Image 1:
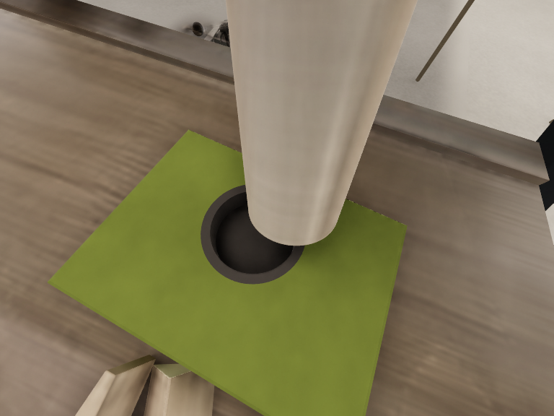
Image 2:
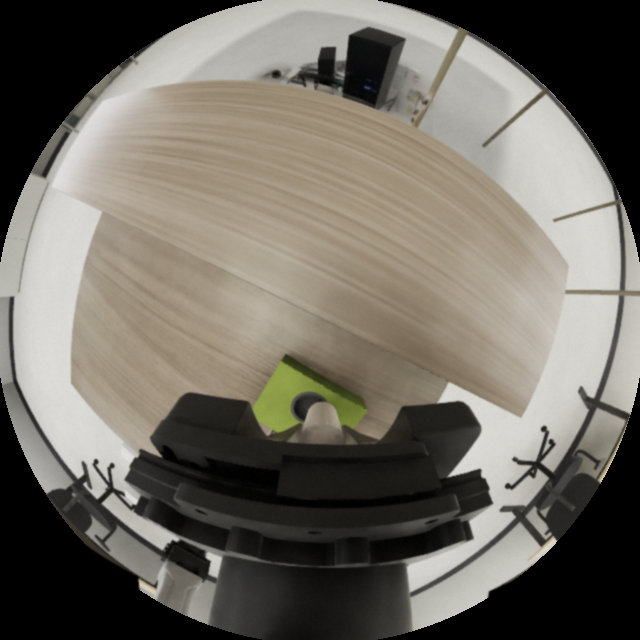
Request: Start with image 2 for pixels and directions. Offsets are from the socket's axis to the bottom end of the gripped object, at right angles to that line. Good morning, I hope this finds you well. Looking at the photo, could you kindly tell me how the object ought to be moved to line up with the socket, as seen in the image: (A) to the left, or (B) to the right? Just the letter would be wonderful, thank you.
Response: A
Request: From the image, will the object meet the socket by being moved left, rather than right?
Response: Yes
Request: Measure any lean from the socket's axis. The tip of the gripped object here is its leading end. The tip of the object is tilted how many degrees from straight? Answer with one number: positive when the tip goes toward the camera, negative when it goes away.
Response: -17°
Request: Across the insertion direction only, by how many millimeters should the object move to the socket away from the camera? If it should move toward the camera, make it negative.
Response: +1.0 mm
